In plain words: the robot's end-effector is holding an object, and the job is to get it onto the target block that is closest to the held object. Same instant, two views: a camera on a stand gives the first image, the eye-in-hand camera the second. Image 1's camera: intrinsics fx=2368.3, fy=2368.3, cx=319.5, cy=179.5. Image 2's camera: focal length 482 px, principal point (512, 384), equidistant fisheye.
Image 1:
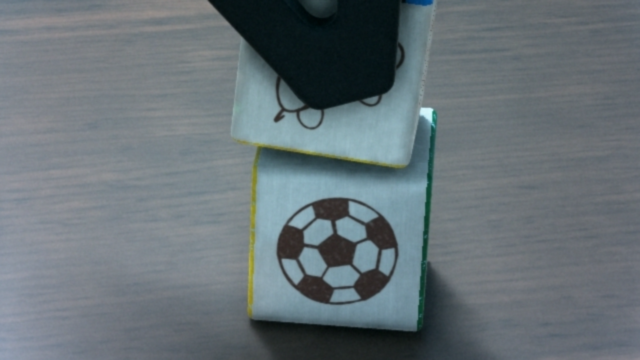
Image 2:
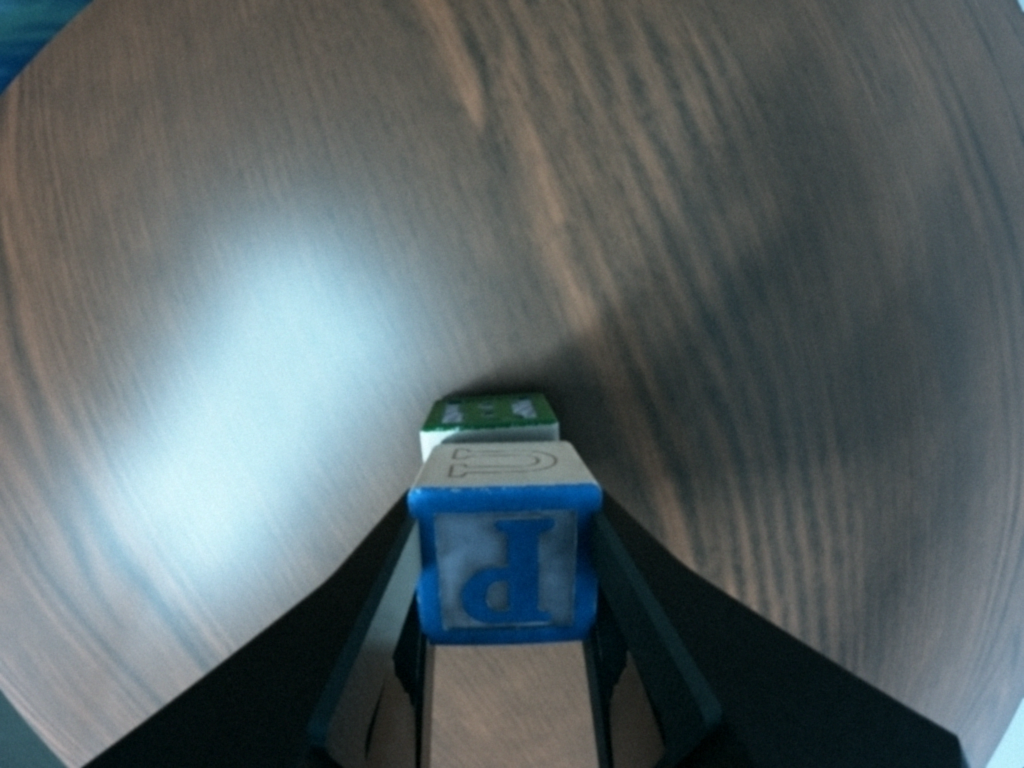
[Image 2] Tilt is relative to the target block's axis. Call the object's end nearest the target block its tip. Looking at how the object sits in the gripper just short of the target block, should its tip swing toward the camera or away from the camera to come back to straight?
Its tip should swing 4° toward the camera.

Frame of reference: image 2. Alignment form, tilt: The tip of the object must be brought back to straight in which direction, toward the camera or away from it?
The tip must be brought back 4° toward the camera.

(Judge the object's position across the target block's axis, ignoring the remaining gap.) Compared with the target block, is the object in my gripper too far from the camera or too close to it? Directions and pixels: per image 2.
It's too far from the camera.

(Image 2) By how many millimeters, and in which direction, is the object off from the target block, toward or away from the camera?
3.4 mm away from the camera

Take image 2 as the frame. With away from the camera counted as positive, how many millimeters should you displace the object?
-3.4 mm

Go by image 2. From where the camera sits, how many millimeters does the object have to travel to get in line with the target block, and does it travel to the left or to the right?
1.8 mm, to the left

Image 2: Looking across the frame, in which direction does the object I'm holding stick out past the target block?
To the right.

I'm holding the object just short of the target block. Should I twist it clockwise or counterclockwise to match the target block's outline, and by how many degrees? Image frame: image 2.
Counterclockwise, 3 degrees.

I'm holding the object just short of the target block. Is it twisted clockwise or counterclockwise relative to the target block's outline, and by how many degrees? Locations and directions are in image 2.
Clockwise, 3 degrees.

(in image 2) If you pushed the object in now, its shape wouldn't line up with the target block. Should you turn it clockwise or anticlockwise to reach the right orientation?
Turn it anticlockwise.
